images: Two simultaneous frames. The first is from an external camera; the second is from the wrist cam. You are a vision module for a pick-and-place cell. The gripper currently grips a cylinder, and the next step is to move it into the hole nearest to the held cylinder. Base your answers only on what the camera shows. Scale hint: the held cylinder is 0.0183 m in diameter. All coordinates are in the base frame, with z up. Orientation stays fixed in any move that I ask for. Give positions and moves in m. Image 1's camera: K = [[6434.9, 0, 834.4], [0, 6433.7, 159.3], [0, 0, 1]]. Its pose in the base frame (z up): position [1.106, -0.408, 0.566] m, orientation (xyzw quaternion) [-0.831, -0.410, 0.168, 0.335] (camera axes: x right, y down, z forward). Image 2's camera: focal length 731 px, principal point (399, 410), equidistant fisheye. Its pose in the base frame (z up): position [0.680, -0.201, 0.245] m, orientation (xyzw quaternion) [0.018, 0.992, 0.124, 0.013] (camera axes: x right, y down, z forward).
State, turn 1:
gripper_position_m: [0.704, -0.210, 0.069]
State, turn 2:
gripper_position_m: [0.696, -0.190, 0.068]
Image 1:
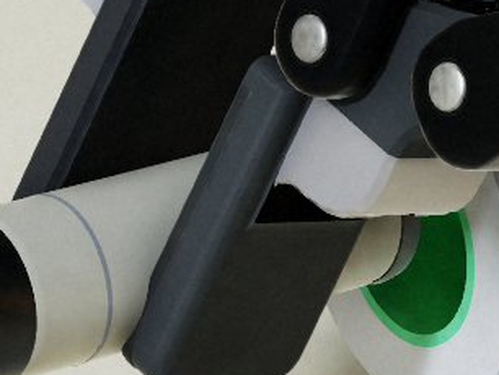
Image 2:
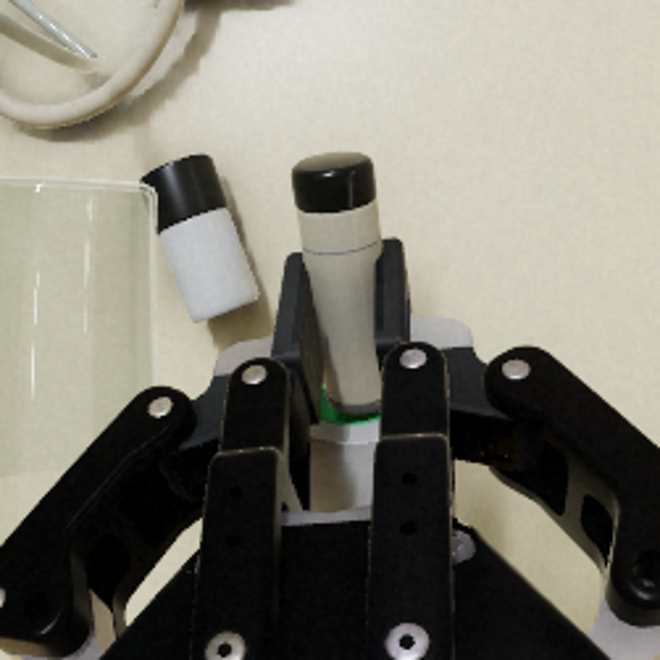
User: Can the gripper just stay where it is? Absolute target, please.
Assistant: [0.696, -0.190, 0.068]
